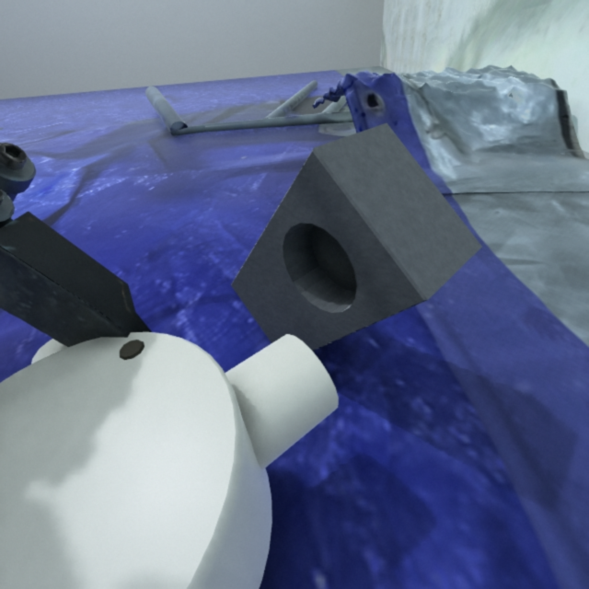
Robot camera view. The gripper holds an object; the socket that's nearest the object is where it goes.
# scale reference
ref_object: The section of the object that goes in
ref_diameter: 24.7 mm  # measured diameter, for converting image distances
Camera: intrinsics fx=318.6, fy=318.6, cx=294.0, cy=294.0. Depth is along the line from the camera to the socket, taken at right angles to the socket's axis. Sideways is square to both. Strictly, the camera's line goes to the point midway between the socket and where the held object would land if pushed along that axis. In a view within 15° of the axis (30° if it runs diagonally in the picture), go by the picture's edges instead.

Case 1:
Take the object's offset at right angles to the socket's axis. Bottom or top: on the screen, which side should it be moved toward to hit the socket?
top
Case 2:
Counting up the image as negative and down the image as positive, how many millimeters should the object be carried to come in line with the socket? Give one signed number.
-22.3 mm
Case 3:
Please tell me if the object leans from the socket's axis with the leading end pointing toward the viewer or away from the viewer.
Toward
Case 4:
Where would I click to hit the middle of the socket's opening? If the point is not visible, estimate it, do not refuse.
(316, 270)
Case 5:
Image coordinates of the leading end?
(309, 370)
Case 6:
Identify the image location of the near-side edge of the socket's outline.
(340, 244)
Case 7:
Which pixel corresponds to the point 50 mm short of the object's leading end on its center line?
(135, 496)
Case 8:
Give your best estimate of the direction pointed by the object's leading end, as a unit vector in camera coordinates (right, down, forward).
[0.80, -0.47, 0.38]
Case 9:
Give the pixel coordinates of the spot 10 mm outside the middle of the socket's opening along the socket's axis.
(293, 285)
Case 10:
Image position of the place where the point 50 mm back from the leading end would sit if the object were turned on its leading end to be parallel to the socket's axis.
(139, 519)
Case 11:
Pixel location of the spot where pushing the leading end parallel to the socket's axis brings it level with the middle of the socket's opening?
(351, 334)
